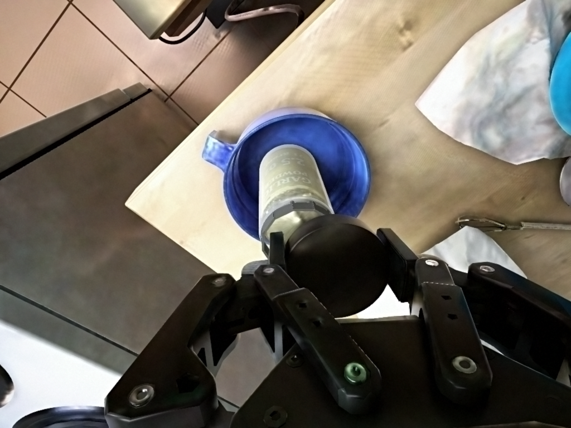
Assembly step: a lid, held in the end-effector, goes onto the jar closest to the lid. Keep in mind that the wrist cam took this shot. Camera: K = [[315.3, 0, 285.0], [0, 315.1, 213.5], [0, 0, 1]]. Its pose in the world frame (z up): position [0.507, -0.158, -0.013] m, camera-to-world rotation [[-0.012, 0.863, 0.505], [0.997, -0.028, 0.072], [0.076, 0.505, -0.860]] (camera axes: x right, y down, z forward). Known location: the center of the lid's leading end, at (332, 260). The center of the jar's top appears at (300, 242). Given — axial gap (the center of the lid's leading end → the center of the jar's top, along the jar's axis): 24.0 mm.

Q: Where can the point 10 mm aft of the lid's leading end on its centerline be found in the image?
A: (336, 270)
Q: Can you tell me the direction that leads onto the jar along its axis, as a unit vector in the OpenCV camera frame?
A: [-0.08, -0.50, 0.86]
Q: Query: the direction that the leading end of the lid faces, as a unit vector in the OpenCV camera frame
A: [-0.06, -0.33, 0.94]
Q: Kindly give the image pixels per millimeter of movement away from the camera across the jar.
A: 1.4
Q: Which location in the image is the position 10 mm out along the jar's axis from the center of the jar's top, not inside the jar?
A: (302, 252)
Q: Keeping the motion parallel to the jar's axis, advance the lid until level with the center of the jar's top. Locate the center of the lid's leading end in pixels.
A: (323, 234)
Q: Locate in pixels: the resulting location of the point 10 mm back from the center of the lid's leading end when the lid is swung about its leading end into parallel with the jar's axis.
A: (336, 273)
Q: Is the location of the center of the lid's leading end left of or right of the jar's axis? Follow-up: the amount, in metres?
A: Right, 0.014 m
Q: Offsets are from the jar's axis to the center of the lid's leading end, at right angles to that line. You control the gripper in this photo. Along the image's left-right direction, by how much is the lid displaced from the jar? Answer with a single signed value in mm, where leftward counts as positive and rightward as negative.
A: -14 mm
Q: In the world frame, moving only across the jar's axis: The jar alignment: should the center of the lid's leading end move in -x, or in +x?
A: +x
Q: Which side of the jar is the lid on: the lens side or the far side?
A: the lens side
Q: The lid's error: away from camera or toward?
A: Toward the camera.
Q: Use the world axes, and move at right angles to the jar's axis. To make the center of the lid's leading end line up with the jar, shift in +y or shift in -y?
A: -y
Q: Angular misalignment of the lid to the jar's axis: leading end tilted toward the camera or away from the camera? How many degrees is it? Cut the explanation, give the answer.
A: Away, 10.9 deg
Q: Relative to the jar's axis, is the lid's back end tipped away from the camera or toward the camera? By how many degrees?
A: Toward, 10.9 deg
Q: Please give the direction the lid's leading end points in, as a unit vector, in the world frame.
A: [0.19, 0.02, -0.98]
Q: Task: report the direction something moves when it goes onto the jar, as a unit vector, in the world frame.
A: [0.00, 0.00, -1.00]
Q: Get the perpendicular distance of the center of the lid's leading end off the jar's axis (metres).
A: 0.014 m
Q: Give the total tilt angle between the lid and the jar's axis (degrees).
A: 11.0 deg
